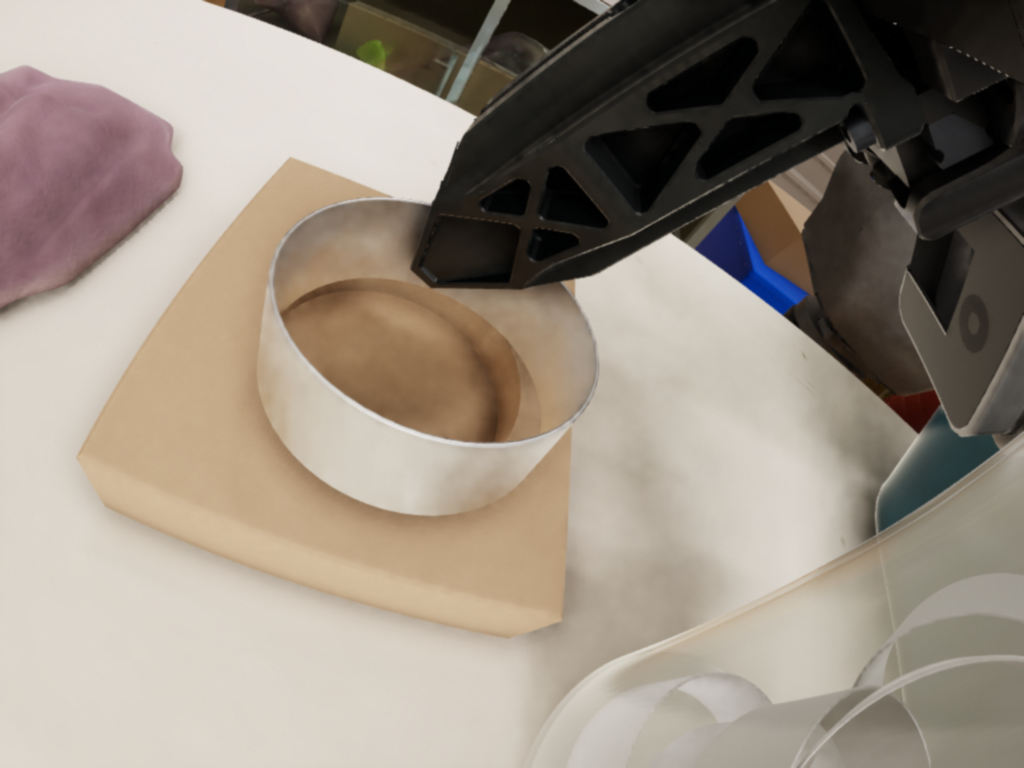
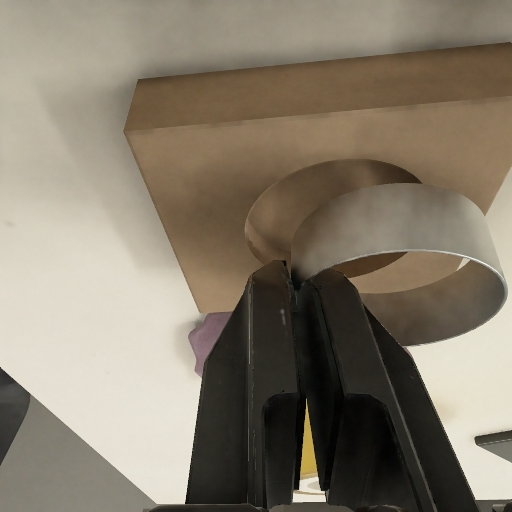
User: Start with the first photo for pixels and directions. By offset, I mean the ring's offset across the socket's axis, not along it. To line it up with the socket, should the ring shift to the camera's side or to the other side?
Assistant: the other side

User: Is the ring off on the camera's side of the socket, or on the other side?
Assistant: the camera's side

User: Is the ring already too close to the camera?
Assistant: Yes

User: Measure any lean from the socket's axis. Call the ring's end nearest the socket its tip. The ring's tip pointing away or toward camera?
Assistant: toward

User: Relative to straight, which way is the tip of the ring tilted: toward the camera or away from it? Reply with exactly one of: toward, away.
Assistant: toward

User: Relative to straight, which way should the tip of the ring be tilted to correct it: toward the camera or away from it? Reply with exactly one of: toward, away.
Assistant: away

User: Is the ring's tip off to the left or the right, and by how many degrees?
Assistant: The right, 2°

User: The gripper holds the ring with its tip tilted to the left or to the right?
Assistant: The tip is tilted to the right.
